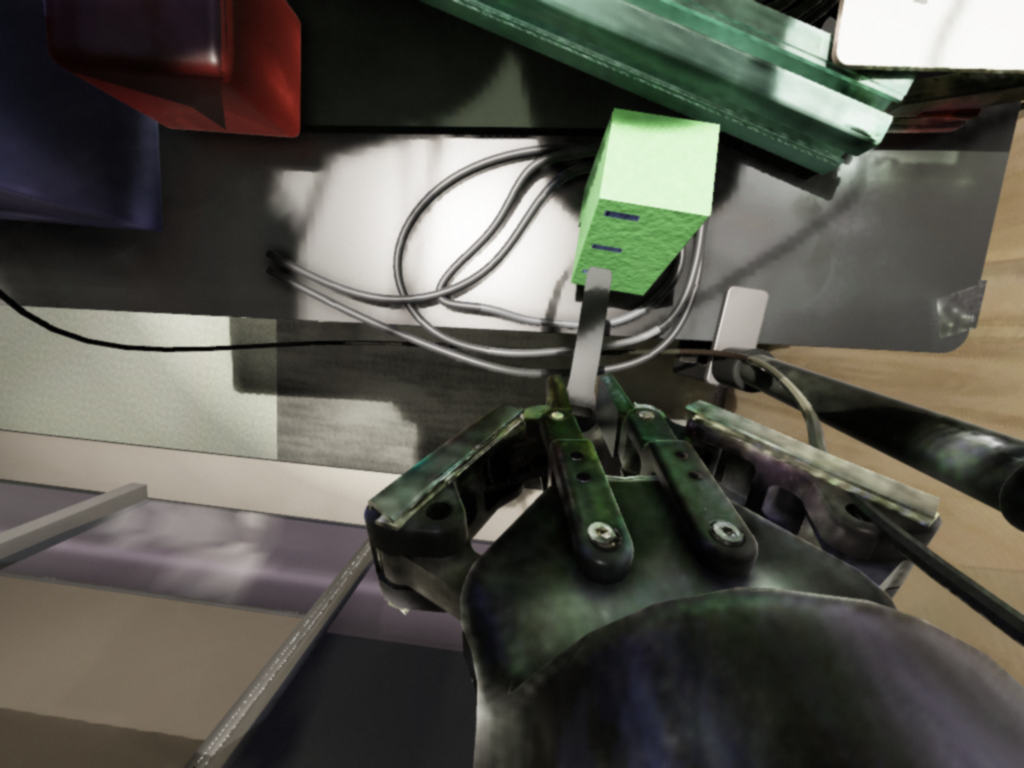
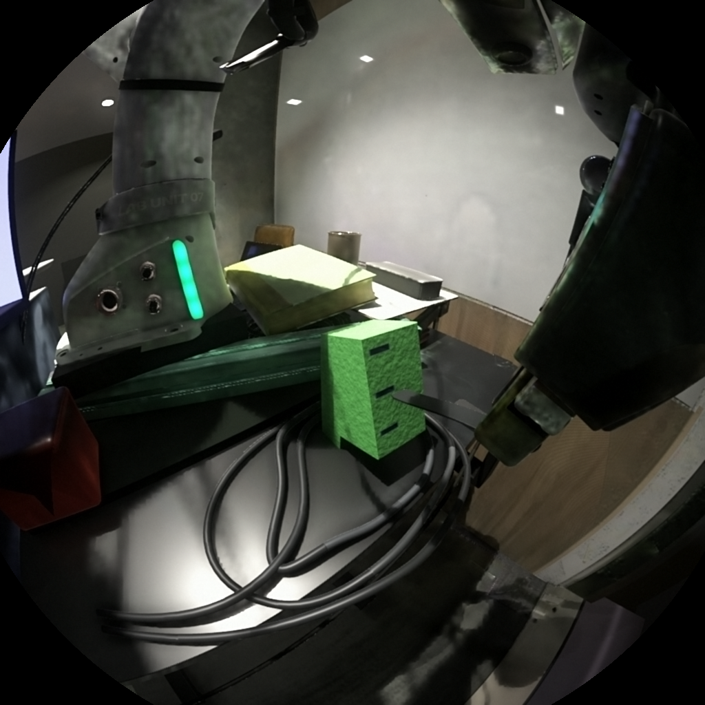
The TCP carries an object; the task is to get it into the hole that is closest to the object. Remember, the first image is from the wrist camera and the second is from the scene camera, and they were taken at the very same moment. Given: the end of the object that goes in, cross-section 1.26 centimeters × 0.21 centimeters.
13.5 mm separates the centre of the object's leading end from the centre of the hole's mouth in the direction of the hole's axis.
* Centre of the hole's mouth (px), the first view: (606, 248)
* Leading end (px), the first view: (600, 268)
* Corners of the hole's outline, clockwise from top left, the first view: (594, 244), (621, 248), (619, 252), (592, 247)
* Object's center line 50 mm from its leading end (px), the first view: (584, 365)
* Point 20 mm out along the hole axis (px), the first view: (601, 284)
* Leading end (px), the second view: (397, 392)
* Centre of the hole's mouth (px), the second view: (385, 391)
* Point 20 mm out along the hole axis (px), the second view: (409, 399)
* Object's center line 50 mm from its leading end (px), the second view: (474, 422)
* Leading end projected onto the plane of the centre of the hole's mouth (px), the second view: (381, 387)
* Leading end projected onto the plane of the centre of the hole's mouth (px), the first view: (604, 243)

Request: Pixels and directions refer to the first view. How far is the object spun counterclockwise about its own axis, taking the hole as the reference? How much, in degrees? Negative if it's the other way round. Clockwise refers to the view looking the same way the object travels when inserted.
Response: -2

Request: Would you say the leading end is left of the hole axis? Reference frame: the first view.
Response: Yes

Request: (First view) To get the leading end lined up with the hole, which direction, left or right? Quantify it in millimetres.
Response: Right, 1.5 mm

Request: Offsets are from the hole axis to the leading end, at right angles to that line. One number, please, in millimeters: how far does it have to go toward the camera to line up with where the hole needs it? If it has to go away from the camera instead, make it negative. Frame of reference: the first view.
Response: -3.9 mm

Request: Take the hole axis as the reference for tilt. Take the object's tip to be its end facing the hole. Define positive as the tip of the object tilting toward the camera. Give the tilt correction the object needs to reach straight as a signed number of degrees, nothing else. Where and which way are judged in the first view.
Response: -3

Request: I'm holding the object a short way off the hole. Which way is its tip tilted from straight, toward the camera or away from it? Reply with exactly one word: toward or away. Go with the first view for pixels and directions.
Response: toward

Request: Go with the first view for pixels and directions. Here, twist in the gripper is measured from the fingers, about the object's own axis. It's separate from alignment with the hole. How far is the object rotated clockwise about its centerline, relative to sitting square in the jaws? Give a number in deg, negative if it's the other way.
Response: 1
